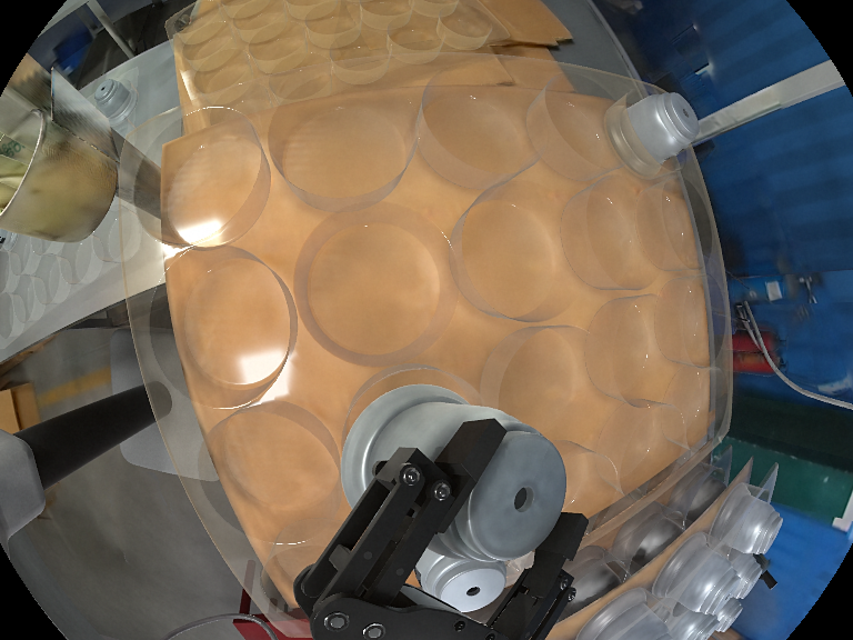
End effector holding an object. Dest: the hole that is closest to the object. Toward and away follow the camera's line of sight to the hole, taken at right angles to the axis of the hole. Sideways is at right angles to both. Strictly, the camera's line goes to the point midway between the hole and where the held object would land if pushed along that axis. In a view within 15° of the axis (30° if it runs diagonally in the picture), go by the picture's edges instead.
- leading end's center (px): (421, 464)
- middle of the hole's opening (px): (421, 446)
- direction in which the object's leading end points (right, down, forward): [-0.46, 0.21, 0.86]
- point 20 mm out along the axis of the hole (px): (428, 458)
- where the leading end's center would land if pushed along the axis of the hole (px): (412, 446)
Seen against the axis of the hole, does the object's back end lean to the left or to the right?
right
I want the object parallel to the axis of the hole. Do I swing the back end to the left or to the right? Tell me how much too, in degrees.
left, 20°
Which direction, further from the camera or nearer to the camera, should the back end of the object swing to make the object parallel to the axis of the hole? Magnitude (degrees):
further, 6°
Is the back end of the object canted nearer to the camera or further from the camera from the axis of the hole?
nearer
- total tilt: 21°
